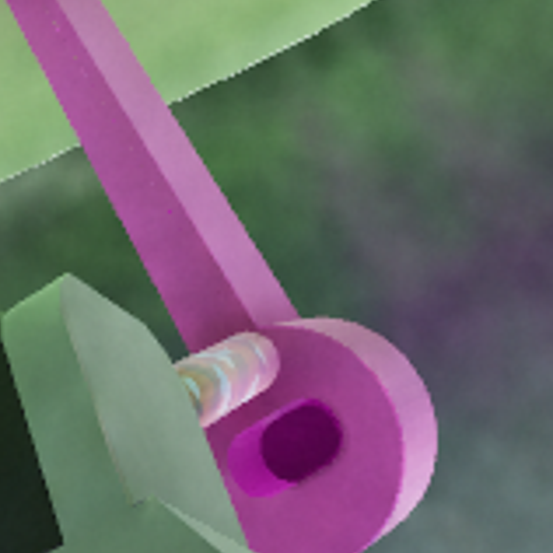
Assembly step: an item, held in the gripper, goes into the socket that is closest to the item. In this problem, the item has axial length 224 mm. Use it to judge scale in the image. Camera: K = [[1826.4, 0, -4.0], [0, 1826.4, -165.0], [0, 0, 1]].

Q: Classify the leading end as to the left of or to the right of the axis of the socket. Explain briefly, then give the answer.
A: Leading end at (228, 375), socket at (284, 448)
Gap along the axis ≈ 1.3 mm
Pushed straight in, it lands at (231, 374)
Its miss has a component of 51.0 px to the left
Scale that way ≈ 8.19 px/mm
Offset = 51.0 / 8.19 = 6.2 mm
So: left

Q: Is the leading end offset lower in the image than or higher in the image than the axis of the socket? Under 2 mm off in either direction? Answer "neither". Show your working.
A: Leading end at (228, 375), socket at (284, 448)
Gap along the axis ≈ 1.3 mm
Pushed straight in, it lands at (231, 374)
Its miss has a component of 71.7 px toward the top of the picture
Scale that way ≈ 8.74 px/mm
Offset = 71.7 / 8.74 = 8.2 mm
So: higher

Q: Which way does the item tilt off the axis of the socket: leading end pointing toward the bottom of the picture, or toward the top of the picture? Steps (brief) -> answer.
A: Leading end at (228, 375)
10 mm back along its center line: (209, 386)
If it were straight, that would be at (205, 380)
The difference has a component of 5.0 px toward the bottom of the picture
At about 9.05 px/mm, that's 5.0 / 9.05 = 0.6 mm
Its tail end leans asin(0.6 / 10) = 3° that way, so its leading end points toward the top of the picture
So: up

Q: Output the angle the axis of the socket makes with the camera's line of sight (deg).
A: 15°

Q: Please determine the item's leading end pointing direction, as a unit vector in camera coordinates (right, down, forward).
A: [0.34, 0.15, 0.93]

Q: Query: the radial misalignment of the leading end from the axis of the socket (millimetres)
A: 10.3 mm
